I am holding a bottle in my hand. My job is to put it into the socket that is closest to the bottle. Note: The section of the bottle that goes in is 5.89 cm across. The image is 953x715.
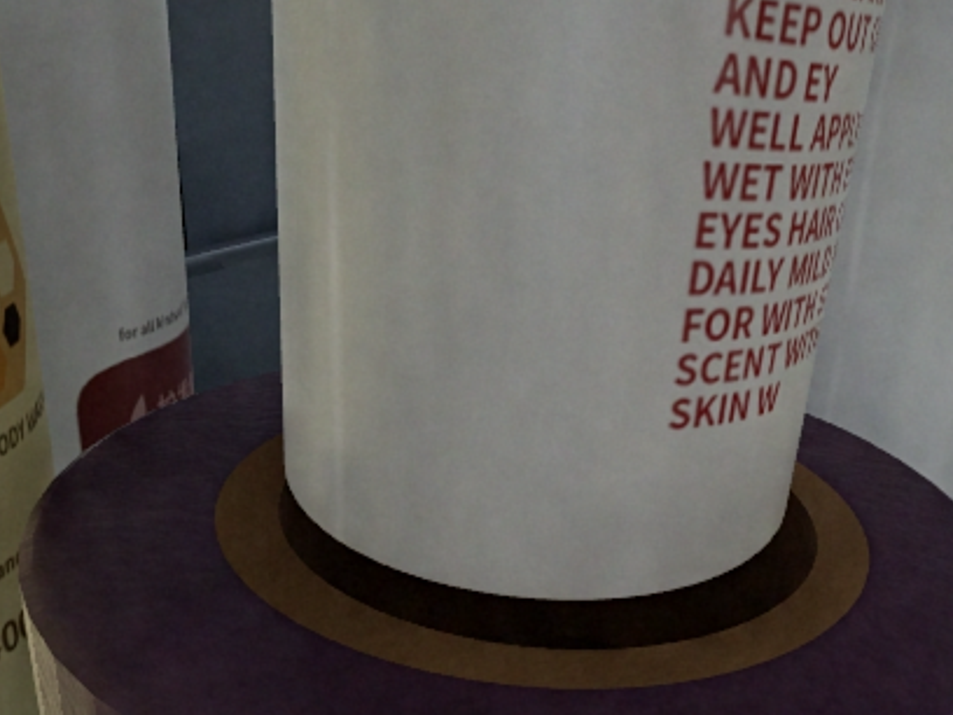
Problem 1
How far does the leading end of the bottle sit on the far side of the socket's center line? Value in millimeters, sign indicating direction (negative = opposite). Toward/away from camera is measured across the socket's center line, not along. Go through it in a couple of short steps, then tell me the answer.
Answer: Leading end at x=545, y=480, socket at x=560, y=502
Gap along the axis ≈ 1.4 mm
Pushed straight in, it lands at x=544, y=490
Its miss has a component of 10.9 px away from the camera
Scale that way ≈ 3.6 px/mm
Offset = 10.9 / 3.6 = 3.0 mm
Final answer: 3.0
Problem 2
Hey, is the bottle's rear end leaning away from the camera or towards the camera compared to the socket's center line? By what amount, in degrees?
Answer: 0 degrees
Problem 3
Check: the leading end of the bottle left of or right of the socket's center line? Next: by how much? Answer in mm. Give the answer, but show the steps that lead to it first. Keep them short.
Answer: Leading end at x=545, y=480, socket at x=560, y=502
Gap along the axis ≈ 1.4 mm
Pushed straight in, it lands at x=544, y=490
Its miss has a component of 16.8 px left
Scale that way ≈ 8.33 px/mm
Offset = 16.8 / 8.33 = 2.0 mm
Final answer: 2.0 mm left
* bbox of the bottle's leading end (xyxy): [287, 392, 780, 607]
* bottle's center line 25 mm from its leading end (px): x=563, y=280
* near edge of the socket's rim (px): x=551, y=648
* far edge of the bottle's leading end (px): x=554, y=395
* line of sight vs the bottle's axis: 65 degrees
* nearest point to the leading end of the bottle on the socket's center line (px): x=561, y=492
